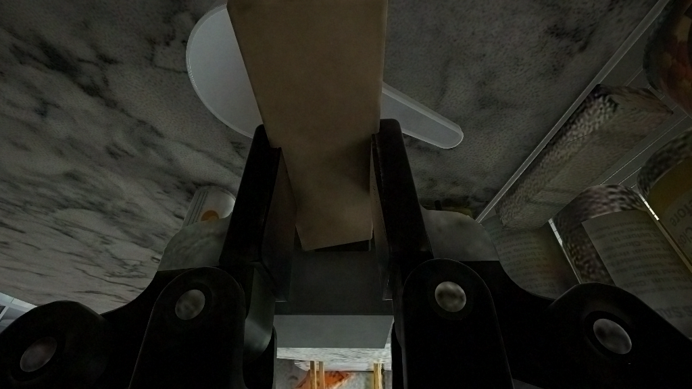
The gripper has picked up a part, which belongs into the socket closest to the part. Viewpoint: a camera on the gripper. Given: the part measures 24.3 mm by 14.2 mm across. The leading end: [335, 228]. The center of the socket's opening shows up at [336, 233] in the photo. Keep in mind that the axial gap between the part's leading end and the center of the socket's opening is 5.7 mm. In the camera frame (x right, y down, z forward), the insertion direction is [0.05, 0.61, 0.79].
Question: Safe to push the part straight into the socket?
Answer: No. Turn the part 11 degrees clockwise, as seen from its rear end. Move the part 1.6 mm away from the camera. Then push it straight in.
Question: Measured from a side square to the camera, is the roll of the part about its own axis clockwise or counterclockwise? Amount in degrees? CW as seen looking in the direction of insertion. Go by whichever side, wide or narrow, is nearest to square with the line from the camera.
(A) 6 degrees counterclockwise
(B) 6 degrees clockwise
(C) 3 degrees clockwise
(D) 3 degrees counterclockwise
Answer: D
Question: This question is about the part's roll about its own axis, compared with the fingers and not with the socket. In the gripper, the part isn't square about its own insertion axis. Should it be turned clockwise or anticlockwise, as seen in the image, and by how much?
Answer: clockwise, 8°
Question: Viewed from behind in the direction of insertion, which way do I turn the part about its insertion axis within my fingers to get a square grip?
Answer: Clockwise
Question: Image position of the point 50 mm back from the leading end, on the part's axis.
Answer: [321, 112]
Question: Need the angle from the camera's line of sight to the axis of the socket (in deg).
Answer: 30 degrees
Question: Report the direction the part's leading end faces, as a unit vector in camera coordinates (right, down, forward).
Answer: [0.04, 0.62, 0.78]
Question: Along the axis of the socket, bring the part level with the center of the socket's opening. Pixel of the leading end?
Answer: [336, 236]
